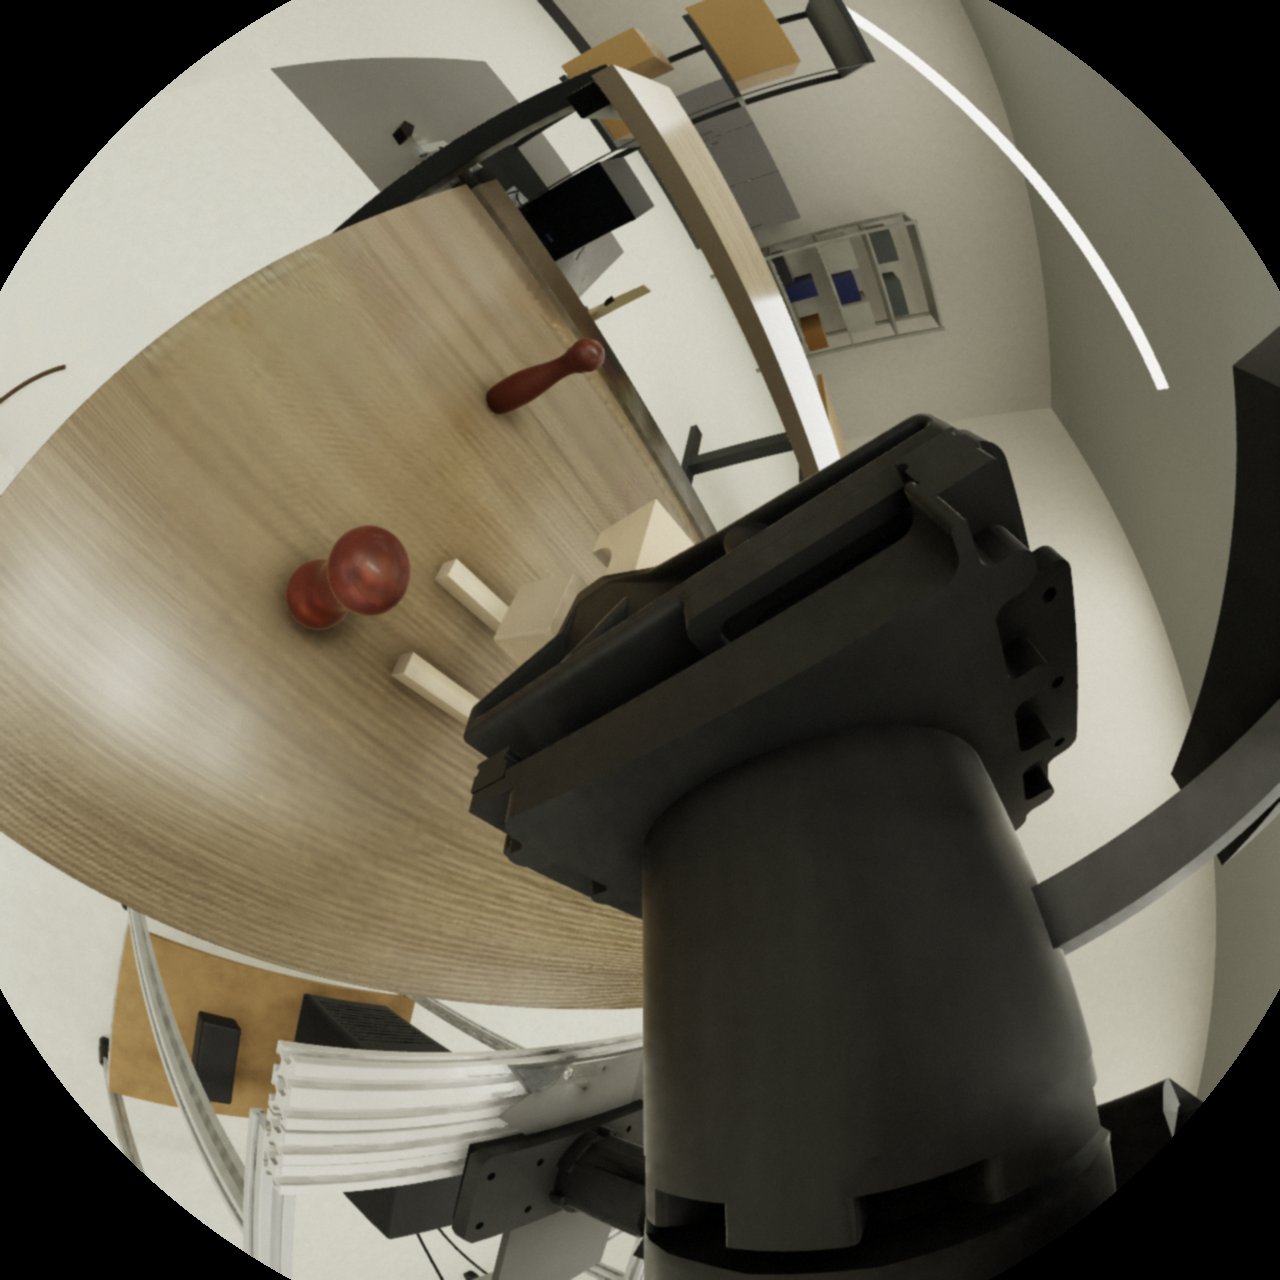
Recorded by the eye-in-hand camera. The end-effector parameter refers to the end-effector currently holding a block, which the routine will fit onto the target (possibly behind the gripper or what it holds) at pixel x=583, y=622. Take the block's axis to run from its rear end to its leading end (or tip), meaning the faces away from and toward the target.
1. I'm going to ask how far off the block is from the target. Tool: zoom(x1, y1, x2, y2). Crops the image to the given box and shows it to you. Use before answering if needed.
zoom(410, 470, 700, 760)
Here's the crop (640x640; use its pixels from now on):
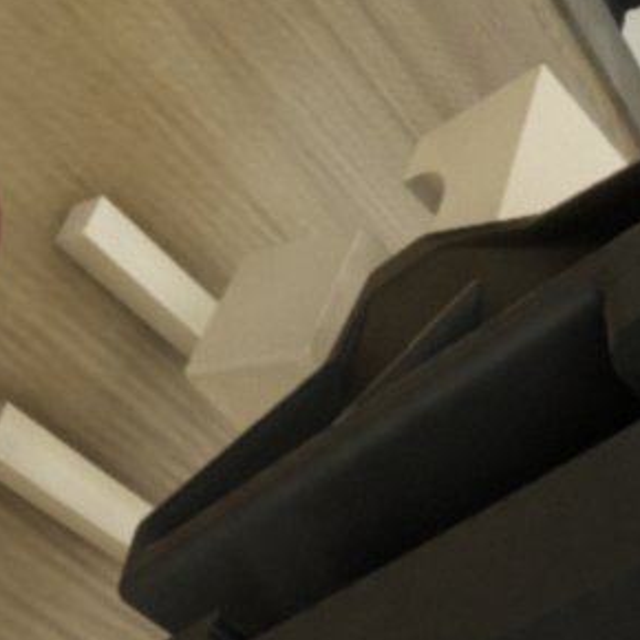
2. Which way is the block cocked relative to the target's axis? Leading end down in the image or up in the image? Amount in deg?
14° down
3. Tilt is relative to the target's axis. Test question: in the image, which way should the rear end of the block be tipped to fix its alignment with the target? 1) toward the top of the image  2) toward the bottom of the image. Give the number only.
2
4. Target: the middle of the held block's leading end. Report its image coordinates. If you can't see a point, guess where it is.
[434, 300]
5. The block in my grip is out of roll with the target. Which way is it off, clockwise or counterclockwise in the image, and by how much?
Clockwise, by 3°.
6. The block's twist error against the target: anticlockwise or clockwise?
The twist error is clockwise.
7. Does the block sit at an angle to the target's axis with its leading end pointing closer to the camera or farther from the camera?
farther
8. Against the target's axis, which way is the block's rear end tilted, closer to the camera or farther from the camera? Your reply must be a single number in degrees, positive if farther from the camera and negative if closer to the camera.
-2
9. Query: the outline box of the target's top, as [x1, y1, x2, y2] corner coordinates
[304, 217, 448, 457]
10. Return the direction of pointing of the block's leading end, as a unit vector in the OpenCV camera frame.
[-0.77, 0.35, 0.54]
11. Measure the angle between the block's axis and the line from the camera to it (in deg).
55
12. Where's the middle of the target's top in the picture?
[382, 336]
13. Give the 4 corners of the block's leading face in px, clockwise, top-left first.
[419, 138], [517, 243], [452, 494], [321, 379]
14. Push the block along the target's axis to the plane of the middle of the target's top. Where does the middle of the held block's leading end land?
[383, 309]
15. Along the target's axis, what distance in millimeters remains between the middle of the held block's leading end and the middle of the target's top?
10.6 mm
